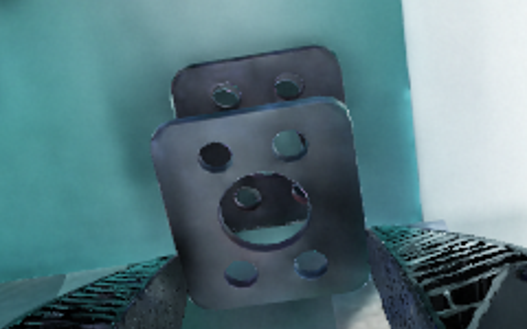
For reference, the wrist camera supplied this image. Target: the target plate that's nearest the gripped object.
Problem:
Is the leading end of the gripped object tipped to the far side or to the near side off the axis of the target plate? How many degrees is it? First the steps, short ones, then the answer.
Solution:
If it were straight, the gripped object would be seen about 35° from end-on
It's seen about 34° from end-on
Its tail end leans 35 - 34 = 1° to the near side, so its leading end points to the far side
Answer: far side, 1°
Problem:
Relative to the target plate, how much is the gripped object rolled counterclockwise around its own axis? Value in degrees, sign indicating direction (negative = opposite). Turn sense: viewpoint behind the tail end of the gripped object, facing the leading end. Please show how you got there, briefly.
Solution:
Across its leading end, its midline runs from (170, 220) to (360, 192)
Matched to the target plate, that would run from (170, 220) to (360, 192)
So it's rolled about 0°
Answer: 0
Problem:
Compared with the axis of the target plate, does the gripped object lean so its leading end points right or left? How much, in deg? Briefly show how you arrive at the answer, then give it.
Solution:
Leading end at (264, 206)
10 mm back along its center line: (265, 230)
If it were straight, that would be at (264, 230)
The difference has a component of 0.3 px right
At about 3.98 px/mm, that's 0.3 / 3.98 = 0.1 mm
Its tail end leans asin(0.1 / 10) = 1° that way, so its leading end points left
Answer: left, 1°
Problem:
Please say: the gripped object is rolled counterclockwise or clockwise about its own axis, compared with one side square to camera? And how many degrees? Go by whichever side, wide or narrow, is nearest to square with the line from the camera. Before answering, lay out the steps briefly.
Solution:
Across its leading end, its midline runs from (170, 220) to (360, 192)
Square to the camera, that would run from (168, 208) to (361, 205)
So it's rolled about 9° counterclockwise
Answer: counterclockwise, 9°
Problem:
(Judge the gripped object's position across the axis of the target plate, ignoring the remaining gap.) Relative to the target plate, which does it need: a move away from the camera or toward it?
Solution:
toward
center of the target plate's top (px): (267, 145)
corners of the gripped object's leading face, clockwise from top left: (145, 123), (346, 91), (373, 282), (193, 307)
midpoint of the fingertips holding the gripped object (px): (274, 252)
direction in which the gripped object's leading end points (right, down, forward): [0.02, -0.31, 0.95]
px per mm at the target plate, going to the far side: 2.9
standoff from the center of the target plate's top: 27.9 mm
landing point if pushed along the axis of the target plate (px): (264, 154)
